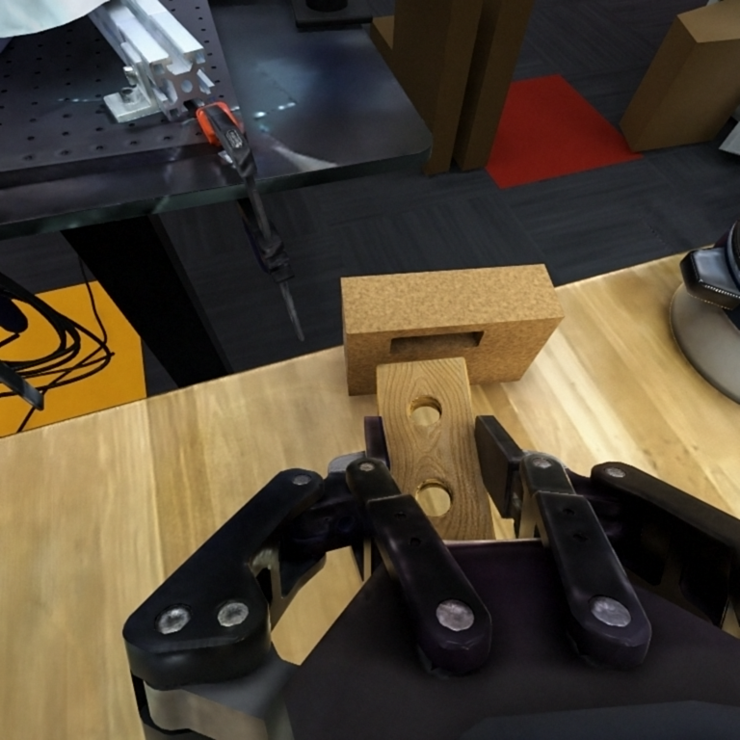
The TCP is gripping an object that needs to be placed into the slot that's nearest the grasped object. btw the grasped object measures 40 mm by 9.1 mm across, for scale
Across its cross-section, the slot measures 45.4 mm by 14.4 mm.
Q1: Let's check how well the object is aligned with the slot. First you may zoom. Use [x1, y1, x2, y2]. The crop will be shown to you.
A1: [270, 280, 580, 590]
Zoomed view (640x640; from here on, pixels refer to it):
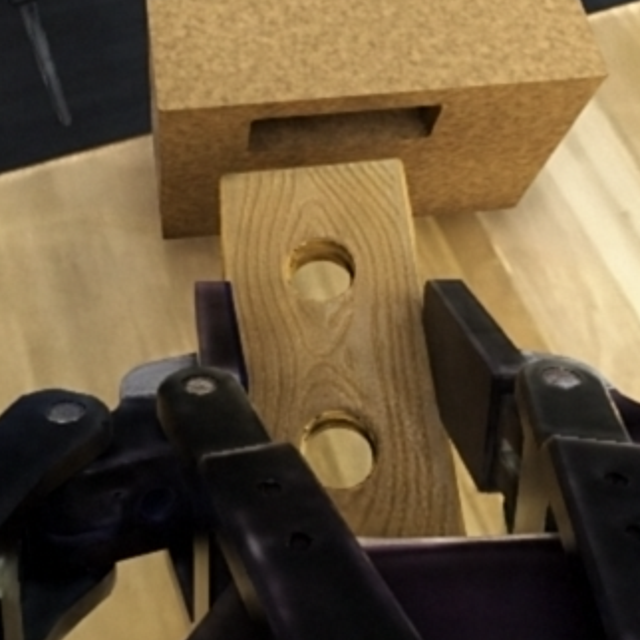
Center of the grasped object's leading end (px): (310, 174)
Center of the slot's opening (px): (343, 128)
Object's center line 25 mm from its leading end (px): (320, 274)
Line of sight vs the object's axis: 56°
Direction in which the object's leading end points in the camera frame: [-0.02, -0.83, 0.56]
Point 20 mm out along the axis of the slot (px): (360, 202)
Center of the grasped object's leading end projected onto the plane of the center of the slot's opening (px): (299, 120)
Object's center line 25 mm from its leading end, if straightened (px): (330, 277)

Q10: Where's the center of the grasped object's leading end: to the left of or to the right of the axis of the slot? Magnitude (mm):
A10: 10 mm left

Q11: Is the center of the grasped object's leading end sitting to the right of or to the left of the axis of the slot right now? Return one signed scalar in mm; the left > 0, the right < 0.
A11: 10

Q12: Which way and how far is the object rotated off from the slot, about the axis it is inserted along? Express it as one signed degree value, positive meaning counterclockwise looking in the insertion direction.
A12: +9°

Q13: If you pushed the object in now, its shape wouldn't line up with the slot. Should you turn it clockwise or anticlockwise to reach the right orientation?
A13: Turn it clockwise.

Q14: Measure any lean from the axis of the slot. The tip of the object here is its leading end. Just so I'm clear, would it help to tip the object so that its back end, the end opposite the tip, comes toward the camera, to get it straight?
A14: No

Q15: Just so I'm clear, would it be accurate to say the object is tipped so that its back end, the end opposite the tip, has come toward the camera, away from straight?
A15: Yes

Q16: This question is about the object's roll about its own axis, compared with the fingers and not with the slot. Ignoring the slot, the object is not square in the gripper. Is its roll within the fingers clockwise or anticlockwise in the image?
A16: Anticlockwise

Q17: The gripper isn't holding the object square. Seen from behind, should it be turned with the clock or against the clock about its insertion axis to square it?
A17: It should be turned with the clock.

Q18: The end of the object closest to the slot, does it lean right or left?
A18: It leans right.

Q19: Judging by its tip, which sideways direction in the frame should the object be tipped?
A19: Left

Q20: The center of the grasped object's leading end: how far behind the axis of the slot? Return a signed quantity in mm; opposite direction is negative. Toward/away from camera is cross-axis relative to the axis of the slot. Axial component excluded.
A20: -8

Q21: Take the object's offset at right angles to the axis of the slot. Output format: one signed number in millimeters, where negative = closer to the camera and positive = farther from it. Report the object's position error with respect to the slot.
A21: -8
